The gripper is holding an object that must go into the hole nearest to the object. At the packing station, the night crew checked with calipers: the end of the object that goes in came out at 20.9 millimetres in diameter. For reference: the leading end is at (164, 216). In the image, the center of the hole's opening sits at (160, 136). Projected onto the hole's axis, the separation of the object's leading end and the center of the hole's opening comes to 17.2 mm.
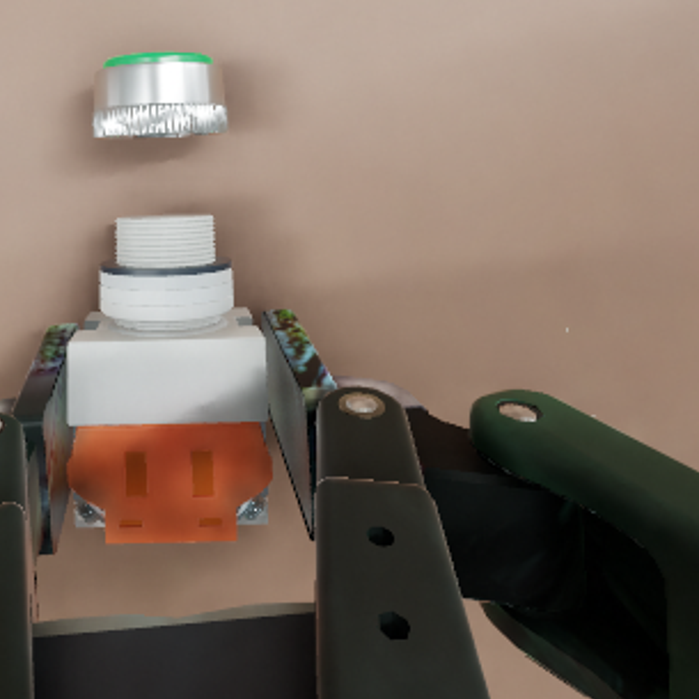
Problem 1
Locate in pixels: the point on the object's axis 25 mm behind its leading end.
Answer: (167, 340)

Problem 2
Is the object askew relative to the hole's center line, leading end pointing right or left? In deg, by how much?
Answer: 1 degree right

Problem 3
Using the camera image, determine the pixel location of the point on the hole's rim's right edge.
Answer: (211, 133)

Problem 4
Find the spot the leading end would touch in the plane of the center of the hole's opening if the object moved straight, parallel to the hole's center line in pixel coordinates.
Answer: (161, 136)

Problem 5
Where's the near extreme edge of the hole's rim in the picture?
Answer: (160, 135)

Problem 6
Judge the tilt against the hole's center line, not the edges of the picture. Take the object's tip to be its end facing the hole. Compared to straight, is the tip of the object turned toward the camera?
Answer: No

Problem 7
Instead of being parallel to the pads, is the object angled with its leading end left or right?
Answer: Right

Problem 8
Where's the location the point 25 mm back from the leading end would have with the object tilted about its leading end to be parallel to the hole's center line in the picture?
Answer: (169, 338)

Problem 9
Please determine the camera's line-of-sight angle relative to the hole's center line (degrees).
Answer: 89
